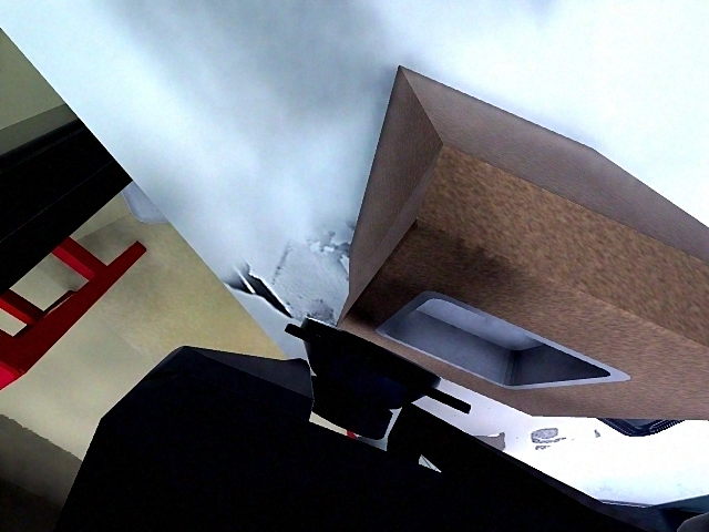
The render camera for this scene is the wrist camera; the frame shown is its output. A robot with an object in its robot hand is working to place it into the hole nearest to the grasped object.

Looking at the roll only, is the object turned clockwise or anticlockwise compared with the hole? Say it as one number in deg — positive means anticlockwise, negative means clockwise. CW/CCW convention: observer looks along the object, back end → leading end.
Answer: -0.9
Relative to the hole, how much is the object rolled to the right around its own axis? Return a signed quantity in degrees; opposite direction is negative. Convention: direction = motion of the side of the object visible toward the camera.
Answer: 0.9
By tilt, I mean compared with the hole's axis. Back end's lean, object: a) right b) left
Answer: b
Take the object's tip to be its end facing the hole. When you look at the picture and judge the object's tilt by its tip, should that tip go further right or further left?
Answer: The tip should go further left.
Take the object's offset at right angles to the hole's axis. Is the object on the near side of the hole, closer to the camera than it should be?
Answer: Yes
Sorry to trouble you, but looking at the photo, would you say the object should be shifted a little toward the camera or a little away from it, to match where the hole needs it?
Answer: away
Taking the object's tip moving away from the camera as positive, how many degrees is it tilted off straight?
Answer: -10.4°
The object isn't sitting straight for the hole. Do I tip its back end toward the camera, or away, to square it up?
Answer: Toward
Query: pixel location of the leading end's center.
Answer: [372, 344]
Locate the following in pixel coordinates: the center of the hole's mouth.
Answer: [478, 350]
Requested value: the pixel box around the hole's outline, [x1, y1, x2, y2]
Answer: [382, 295, 618, 386]
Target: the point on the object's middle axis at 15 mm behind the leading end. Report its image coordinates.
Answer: [353, 389]
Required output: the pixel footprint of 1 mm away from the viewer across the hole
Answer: 1.0
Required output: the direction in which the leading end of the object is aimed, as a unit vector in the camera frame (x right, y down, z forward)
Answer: [0.40, -0.89, 0.20]
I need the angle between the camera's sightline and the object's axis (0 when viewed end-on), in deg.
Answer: 87.8
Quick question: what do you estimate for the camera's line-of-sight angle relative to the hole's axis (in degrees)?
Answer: 72.9
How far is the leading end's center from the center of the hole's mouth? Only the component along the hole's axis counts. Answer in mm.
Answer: 11 mm
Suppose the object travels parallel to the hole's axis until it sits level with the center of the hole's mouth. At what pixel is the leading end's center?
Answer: [384, 312]
